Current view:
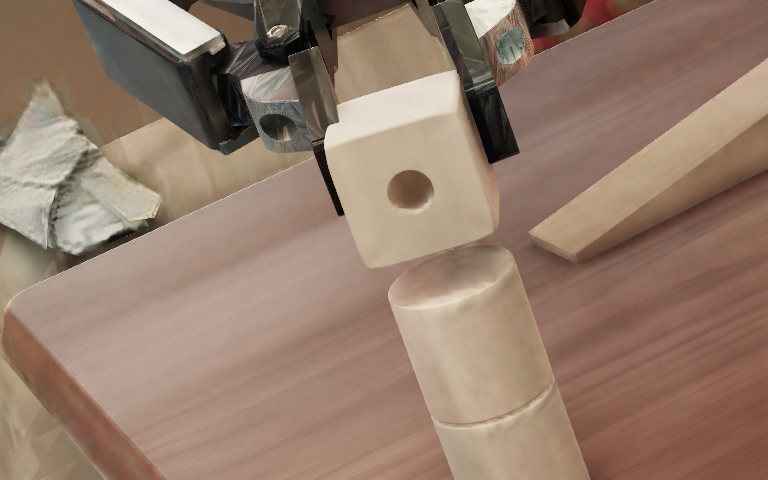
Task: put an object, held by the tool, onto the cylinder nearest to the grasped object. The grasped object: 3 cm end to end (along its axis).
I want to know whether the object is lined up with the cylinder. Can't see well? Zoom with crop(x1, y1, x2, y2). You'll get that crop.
crop(310, 90, 590, 370)
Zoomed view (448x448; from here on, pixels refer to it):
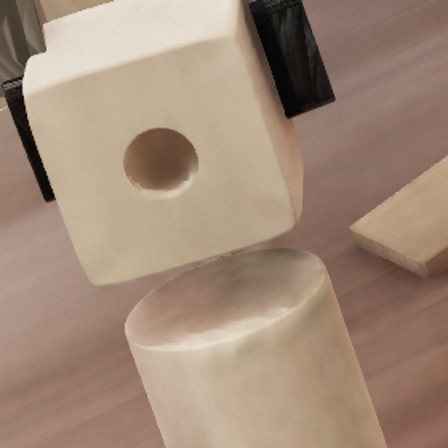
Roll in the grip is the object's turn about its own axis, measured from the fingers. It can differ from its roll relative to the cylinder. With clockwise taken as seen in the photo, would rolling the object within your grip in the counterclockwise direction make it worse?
No
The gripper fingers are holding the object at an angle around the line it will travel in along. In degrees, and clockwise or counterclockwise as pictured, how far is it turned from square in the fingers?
8 degrees, clockwise
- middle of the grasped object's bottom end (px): x=200, y=225
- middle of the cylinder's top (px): x=223, y=296
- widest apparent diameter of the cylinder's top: 213 px
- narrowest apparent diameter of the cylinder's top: 79 px
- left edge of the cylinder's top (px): x=122, y=331
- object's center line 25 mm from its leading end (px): x=141, y=59
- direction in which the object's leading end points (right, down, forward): [0.32, 0.89, 0.34]
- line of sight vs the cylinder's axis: 68°
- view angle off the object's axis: 70°
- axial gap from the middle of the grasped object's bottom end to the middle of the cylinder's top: 10.7 mm
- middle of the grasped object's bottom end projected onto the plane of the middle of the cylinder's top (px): x=224, y=295
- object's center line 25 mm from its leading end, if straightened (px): x=142, y=60
